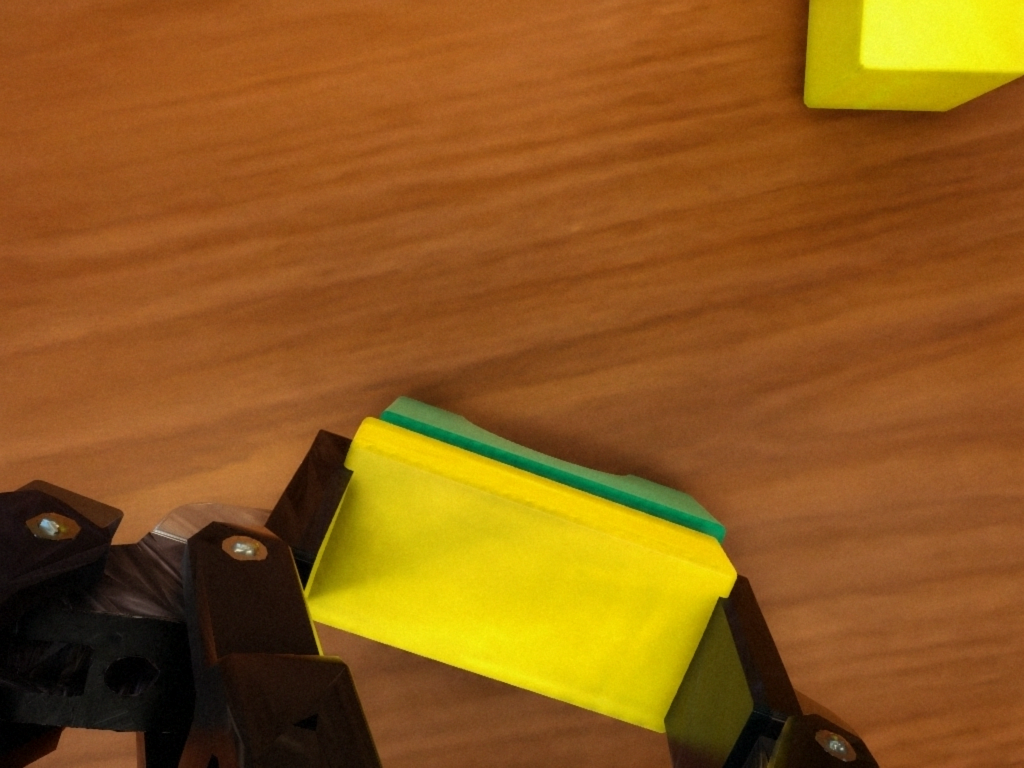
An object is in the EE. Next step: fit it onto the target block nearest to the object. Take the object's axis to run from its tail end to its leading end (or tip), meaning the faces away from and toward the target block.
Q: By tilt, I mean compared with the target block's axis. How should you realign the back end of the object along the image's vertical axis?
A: Tilt it up
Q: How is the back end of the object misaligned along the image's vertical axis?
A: Tilted down
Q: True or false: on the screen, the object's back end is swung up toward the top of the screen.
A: False
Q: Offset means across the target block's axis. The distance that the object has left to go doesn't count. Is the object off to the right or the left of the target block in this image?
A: The left
